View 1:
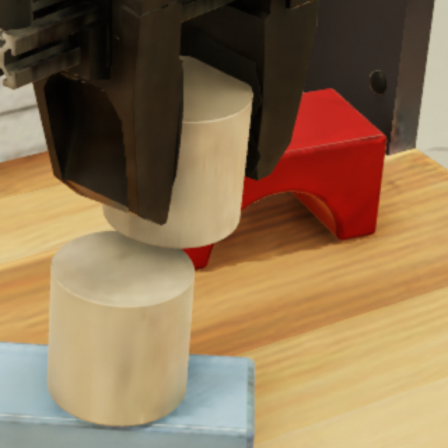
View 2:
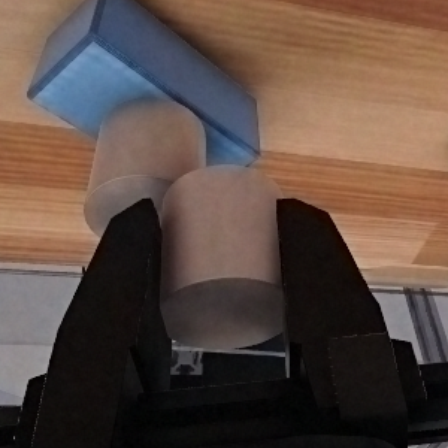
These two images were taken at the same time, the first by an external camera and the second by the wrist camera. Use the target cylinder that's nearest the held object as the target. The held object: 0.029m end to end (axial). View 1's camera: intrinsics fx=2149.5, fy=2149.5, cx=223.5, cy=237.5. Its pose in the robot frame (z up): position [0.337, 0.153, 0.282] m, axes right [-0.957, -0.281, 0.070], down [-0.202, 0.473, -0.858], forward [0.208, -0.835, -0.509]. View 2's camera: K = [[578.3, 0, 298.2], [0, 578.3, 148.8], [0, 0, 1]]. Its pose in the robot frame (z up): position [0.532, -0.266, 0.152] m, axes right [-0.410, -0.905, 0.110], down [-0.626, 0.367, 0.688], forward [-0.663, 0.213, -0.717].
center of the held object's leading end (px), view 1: [171, 213]
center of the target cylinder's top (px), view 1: [123, 265]
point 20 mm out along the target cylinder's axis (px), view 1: [127, 178]
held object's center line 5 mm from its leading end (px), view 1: [172, 192]
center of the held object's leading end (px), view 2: [224, 204]
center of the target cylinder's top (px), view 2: [145, 217]
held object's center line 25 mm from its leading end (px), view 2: [226, 298]
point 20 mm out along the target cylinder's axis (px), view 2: [137, 288]
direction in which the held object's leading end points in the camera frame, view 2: [-0.11, -0.70, 0.70]
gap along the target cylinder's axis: 2 mm
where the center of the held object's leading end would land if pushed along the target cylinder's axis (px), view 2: [223, 197]
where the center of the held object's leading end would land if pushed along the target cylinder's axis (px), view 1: [170, 223]

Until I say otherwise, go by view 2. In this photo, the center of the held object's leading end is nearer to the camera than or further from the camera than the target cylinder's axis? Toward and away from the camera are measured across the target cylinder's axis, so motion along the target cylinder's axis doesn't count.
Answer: nearer

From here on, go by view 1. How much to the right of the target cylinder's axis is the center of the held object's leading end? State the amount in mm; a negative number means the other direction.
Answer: 9

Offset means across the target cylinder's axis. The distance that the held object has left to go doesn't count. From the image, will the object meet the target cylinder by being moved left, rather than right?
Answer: Yes
